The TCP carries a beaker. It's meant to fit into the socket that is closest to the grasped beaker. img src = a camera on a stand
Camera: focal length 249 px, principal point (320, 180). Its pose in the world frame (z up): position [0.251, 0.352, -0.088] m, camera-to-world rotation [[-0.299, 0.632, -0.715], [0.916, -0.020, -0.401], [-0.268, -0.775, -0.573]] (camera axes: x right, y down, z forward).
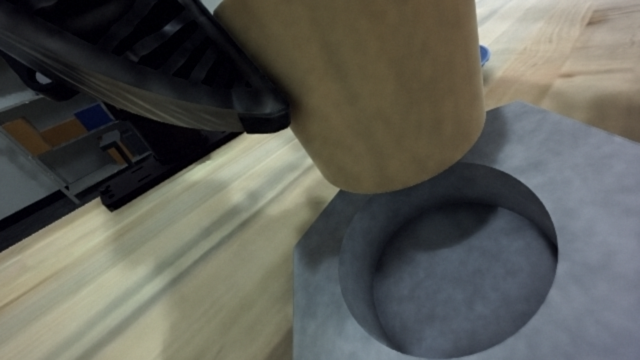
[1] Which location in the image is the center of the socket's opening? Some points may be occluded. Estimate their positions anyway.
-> (419, 238)
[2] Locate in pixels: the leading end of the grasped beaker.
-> (390, 132)
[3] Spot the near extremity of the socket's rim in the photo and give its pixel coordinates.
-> (489, 348)
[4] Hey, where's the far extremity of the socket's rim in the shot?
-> (386, 184)
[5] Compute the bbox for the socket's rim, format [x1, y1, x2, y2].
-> [338, 162, 558, 358]
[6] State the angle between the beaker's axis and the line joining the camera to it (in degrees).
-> 56
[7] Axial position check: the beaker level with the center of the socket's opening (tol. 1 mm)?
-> no
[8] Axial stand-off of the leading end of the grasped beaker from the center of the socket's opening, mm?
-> 18 mm
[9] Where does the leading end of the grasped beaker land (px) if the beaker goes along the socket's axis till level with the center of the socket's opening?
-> (413, 165)
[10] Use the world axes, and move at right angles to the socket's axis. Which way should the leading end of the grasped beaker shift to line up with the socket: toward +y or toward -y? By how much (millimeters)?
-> 3 mm +y
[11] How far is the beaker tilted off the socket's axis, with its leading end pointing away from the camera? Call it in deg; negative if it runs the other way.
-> +6
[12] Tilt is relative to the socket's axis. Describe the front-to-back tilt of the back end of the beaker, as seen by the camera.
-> Leaning toward the camera
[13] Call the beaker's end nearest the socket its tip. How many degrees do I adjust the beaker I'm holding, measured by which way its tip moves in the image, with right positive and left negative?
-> 10°
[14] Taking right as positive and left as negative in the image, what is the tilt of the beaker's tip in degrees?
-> -10°
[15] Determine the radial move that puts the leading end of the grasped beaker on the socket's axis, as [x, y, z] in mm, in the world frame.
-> [33.0, 2.7, -3.4]
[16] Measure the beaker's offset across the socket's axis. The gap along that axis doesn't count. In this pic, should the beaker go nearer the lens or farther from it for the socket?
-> Nearer
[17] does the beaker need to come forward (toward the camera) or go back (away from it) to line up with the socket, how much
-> forward, 31 mm
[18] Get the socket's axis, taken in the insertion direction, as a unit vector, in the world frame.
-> [-0.13, 0.38, -0.92]
